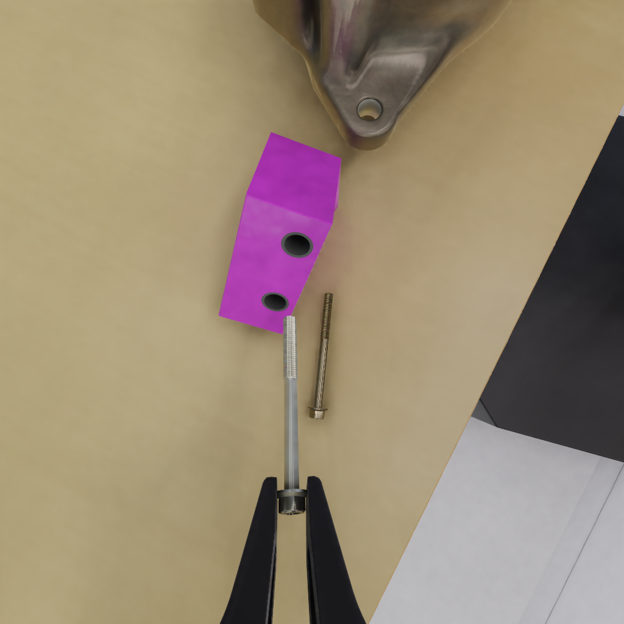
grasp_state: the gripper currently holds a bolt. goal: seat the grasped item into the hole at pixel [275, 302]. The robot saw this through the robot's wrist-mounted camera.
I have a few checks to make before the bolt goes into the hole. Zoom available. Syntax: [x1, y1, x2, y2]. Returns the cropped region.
[170, 240, 360, 430]
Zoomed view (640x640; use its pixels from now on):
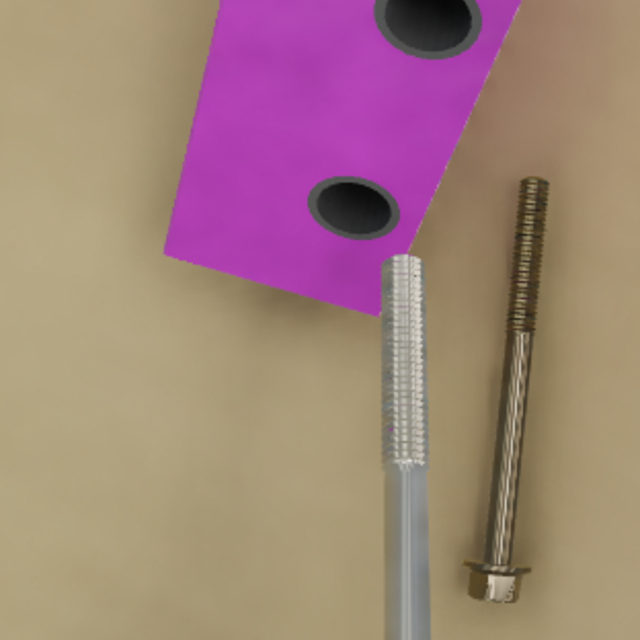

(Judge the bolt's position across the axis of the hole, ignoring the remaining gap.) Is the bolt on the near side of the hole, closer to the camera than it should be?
Yes

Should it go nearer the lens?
No

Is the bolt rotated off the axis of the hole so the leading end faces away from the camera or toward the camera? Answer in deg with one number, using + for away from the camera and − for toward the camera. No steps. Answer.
-6

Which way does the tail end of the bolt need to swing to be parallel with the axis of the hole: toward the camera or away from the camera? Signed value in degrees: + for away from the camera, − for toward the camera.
-6

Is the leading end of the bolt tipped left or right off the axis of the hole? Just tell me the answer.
Left
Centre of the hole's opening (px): (353, 208)
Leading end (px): (403, 261)
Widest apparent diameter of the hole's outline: 76 px
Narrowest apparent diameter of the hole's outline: 50 px
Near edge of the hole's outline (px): (358, 183)
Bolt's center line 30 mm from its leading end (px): (406, 526)
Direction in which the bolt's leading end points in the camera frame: [-0.04, -0.83, 0.55]

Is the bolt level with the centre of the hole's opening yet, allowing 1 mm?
No
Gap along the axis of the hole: 17.6 mm
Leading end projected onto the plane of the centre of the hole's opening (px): (425, 147)
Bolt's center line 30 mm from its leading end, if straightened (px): (355, 505)
